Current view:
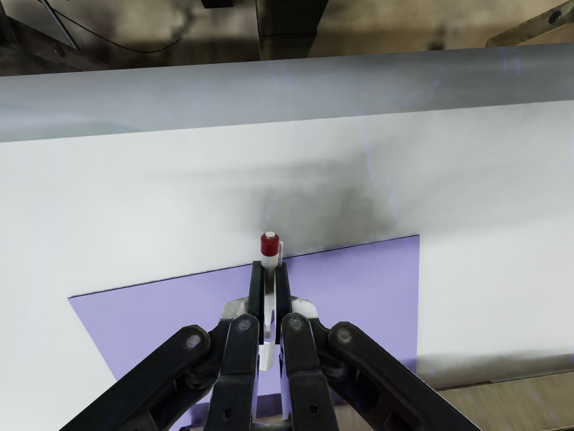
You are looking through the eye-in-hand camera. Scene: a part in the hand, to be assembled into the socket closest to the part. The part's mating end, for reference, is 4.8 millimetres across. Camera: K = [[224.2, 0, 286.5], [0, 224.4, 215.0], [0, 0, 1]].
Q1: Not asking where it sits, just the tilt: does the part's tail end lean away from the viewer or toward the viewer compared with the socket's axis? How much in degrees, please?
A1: toward, 10.6 degrees

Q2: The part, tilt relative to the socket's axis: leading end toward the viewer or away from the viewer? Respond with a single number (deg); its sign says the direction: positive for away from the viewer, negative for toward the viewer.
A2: 10.6

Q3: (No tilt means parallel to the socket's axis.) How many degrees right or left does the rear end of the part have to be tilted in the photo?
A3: 3.0° right.

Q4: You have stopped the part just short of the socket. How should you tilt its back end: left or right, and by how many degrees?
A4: Right, 3.0°

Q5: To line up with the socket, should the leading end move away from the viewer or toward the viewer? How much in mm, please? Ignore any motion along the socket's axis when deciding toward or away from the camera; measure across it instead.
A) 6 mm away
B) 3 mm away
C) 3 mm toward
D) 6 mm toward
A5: A

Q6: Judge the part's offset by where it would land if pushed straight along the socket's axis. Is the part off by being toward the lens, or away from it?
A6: Toward the lens, 6 mm.
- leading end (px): [267, 330]
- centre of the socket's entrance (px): [267, 334]
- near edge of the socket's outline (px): [267, 338]
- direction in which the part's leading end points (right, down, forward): [-0.06, 0.88, 0.48]
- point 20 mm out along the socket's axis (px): [270, 311]
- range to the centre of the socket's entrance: 18.6 cm
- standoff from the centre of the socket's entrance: 9 mm
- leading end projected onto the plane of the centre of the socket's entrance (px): [266, 340]
